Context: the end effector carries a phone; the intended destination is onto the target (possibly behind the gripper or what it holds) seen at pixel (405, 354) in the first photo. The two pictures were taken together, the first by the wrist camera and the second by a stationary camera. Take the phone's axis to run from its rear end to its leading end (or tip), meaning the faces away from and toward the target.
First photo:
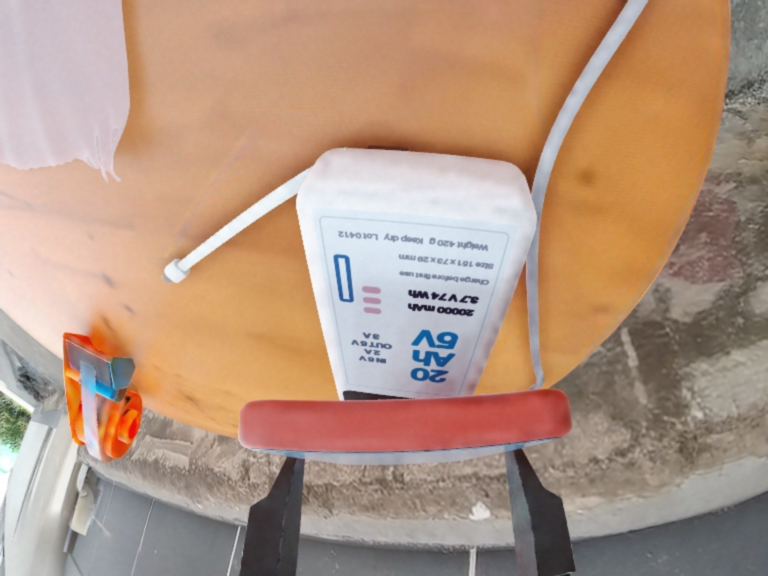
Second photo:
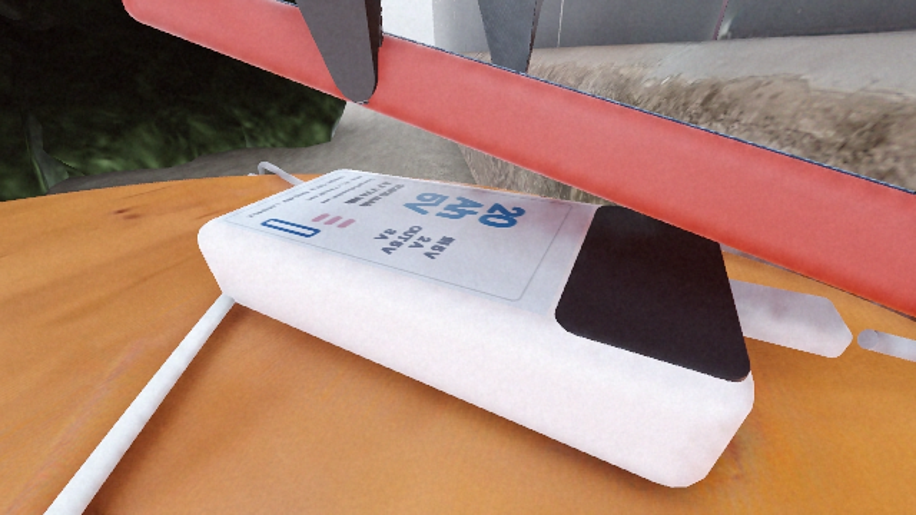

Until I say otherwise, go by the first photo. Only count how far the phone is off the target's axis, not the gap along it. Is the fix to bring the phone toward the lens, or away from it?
Toward the lens, 21.8 mm.
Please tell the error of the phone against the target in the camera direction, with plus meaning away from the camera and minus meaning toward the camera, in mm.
+21.8 mm
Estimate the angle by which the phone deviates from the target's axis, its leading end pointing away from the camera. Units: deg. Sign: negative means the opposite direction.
-15
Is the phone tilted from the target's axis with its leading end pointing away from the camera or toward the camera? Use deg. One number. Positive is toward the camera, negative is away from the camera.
15
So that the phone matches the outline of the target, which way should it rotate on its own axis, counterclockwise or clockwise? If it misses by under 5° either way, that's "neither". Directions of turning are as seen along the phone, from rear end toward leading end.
neither
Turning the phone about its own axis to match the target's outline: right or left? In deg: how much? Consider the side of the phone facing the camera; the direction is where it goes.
right, 1°
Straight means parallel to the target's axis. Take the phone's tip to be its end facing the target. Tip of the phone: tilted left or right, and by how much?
Left by 9°
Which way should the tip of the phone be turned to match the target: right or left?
Right
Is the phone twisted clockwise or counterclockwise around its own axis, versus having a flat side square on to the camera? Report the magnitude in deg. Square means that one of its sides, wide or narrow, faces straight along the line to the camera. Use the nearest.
0°
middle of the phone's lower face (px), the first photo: [404, 434]
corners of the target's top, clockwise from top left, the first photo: [296, 196], [535, 218], [457, 426], [343, 413]
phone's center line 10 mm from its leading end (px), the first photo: [404, 458]
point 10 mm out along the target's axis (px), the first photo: [402, 375]
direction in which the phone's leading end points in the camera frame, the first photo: [-0.02, -0.88, 0.47]
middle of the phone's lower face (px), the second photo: [519, 130]
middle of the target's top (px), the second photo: [440, 221]
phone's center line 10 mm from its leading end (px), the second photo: [534, 86]
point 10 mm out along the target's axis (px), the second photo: [438, 189]
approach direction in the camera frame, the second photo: [0.04, 0.85, 0.52]
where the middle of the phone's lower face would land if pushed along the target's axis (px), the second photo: [513, 229]
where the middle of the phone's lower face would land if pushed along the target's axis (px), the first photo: [411, 380]
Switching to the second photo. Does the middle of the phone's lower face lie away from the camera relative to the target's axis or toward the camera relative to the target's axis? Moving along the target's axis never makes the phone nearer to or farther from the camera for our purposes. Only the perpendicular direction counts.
toward
